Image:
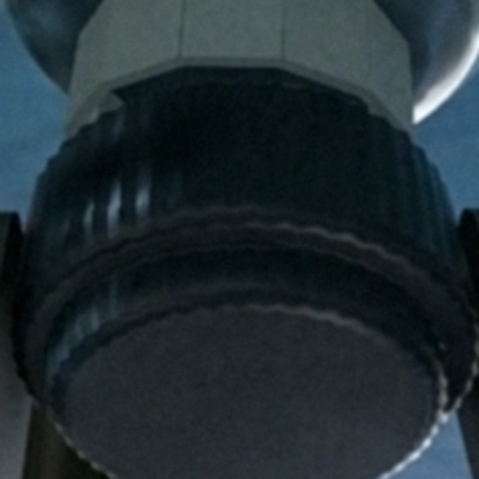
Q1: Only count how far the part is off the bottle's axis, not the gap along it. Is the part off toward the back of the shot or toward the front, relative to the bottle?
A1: Toward the back
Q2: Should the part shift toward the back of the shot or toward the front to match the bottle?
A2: Toward the front
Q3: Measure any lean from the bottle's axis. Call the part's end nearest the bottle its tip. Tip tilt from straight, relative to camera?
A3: 12° away from the camera.
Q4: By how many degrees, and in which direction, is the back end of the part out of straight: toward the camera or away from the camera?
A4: 12°, toward the camera
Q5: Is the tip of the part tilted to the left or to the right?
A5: The tip is tilted to the left.
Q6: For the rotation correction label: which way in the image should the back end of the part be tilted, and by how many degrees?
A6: Left, 5°
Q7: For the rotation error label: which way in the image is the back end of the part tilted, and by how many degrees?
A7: Right, 5°
